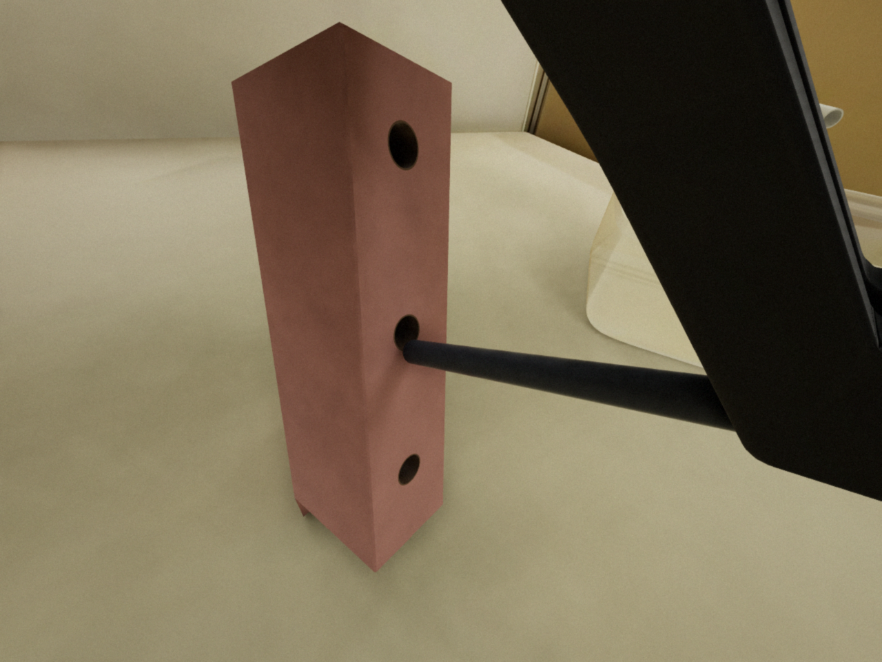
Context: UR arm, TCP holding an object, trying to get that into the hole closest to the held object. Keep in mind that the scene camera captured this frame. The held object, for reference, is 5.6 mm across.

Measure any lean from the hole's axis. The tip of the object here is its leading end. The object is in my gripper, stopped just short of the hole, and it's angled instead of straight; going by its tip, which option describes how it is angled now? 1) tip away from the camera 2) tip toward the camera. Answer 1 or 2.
1

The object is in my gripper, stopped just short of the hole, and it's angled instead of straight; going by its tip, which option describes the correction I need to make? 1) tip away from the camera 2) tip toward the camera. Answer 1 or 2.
2

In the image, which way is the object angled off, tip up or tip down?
Tip down

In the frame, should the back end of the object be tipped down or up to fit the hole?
down

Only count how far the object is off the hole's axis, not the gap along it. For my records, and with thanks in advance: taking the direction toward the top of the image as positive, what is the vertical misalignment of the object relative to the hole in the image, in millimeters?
-3.8 mm

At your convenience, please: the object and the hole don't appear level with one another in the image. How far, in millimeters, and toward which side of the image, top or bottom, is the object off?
Toward the bottom, 3.8 mm

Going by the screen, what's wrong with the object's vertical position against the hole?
It's low
